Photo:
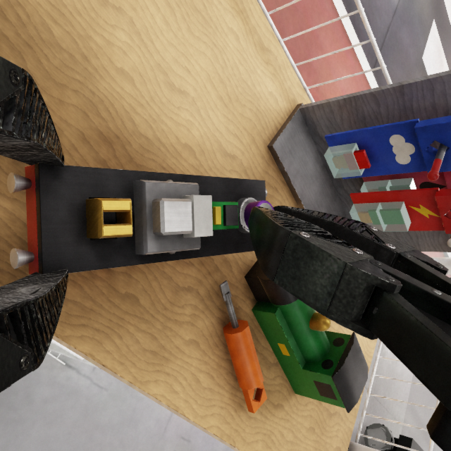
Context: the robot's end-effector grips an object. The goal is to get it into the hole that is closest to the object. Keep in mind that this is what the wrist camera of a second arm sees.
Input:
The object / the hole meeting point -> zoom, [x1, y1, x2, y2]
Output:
[200, 160, 300, 260]
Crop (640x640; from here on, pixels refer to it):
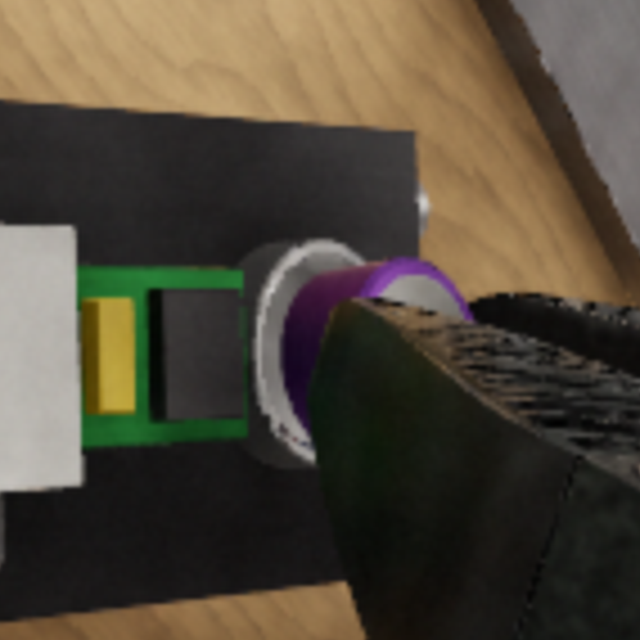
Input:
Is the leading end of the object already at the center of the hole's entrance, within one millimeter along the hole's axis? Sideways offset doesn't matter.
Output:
No
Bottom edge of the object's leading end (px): [351, 459]
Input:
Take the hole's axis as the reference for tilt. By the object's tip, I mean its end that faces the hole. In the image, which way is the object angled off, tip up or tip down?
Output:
Tip down
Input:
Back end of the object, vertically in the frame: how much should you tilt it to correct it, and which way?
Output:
5°, down
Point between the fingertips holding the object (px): [394, 346]
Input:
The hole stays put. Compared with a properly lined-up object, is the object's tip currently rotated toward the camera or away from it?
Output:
The tip is rotated 4° away from the camera.
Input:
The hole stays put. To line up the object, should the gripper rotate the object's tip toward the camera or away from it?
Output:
Rotate the tip 4° toward the camera.
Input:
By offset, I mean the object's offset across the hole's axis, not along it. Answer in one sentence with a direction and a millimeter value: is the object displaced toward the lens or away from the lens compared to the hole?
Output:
It is displaced 12.2 mm toward the lens.
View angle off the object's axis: 48°
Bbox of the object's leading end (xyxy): [276, 270, 404, 459]
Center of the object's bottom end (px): [341, 364]
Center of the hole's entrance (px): [327, 353]
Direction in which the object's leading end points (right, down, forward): [-0.69, 0.09, 0.72]
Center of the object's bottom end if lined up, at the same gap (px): [418, 349]
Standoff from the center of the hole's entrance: 11.5 mm
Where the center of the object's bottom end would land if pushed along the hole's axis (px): [249, 368]
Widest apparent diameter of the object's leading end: 190 px
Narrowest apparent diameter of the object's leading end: 127 px
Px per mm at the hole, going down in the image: 9.9
